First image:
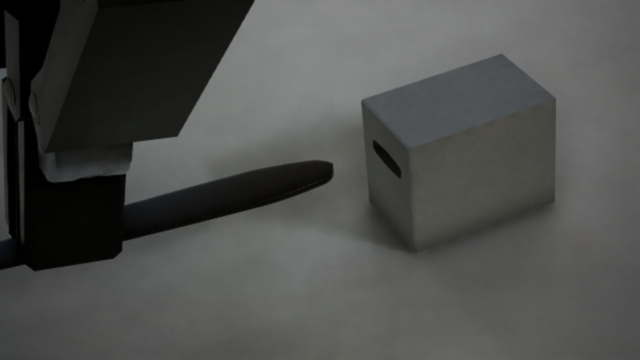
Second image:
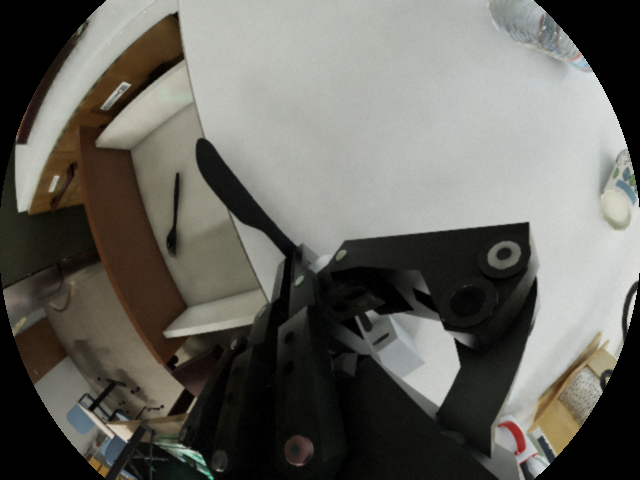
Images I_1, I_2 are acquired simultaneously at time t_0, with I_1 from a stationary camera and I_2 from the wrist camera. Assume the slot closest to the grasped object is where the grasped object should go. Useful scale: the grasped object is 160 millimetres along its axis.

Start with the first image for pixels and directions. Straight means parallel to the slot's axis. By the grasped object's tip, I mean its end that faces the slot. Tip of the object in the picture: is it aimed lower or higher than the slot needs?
lower

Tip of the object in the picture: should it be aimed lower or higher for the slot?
higher

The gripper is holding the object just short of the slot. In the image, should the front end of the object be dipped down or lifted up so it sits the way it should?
up

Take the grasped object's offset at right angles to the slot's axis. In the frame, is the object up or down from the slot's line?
It's up from the line in the frame.

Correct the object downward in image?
Yes
